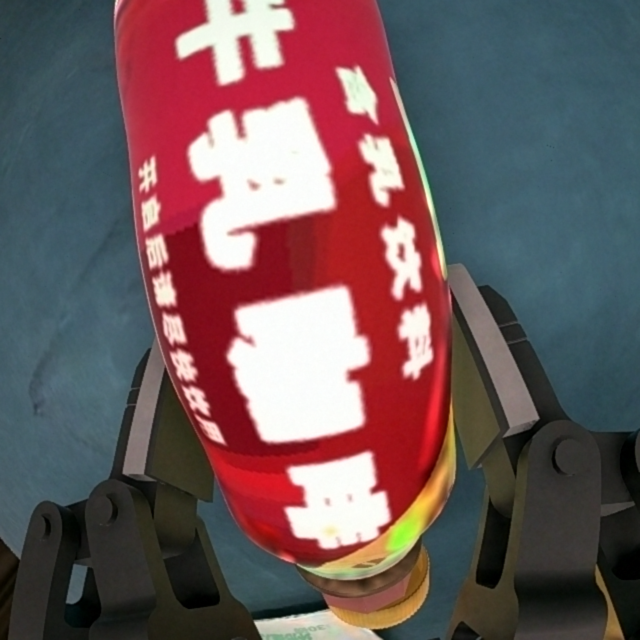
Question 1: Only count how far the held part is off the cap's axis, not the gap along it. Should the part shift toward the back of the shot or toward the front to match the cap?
Toward the back
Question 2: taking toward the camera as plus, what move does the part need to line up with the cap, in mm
-3.5 mm
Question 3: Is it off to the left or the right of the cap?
left
